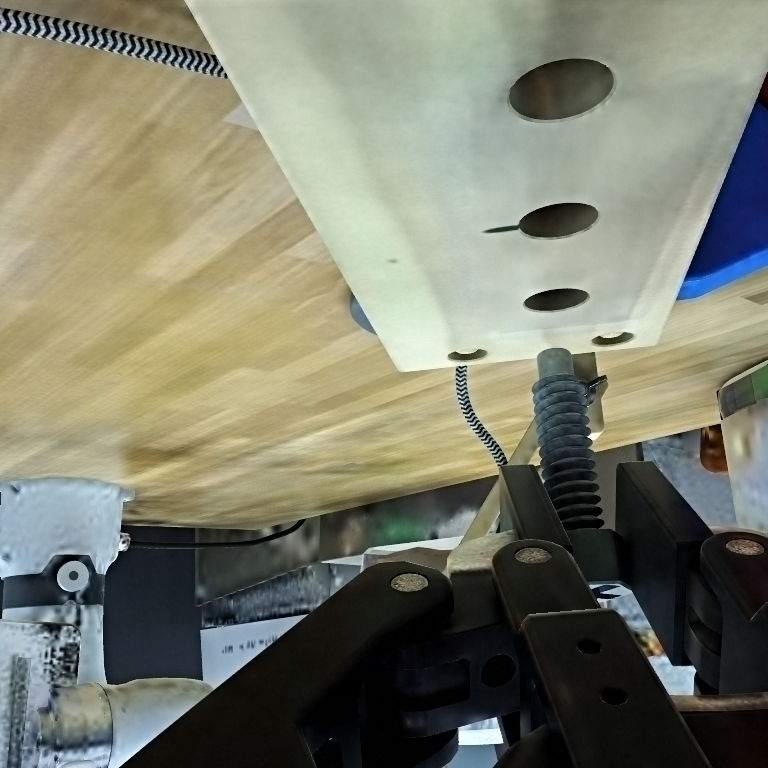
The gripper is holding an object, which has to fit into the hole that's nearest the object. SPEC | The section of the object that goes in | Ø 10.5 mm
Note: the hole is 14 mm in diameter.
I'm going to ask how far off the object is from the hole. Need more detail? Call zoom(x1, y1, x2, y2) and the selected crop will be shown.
zoom(380, 190, 740, 550)
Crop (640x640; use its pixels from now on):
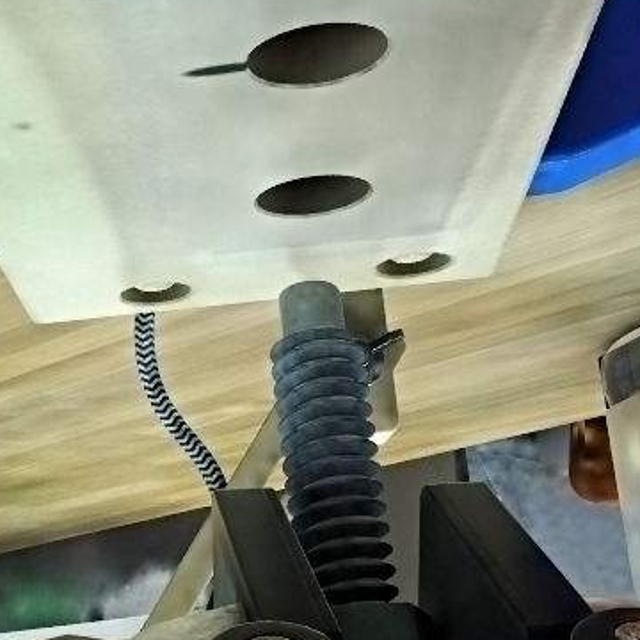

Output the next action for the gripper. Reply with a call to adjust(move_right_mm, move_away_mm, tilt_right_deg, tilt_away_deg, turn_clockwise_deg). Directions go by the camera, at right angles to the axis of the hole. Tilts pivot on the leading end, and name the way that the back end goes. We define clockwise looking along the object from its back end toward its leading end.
adjust(1.9, 3.3, -1, 10, 0)
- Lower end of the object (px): (308, 292)
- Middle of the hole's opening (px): (313, 197)
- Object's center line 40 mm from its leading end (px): (350, 613)
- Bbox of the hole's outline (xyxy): [257, 175, 370, 217]
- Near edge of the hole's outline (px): (311, 176)
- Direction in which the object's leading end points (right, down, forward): [-0.03, -0.90, 0.43]
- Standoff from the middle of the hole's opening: 1.34 cm
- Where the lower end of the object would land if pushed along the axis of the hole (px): (296, 189)
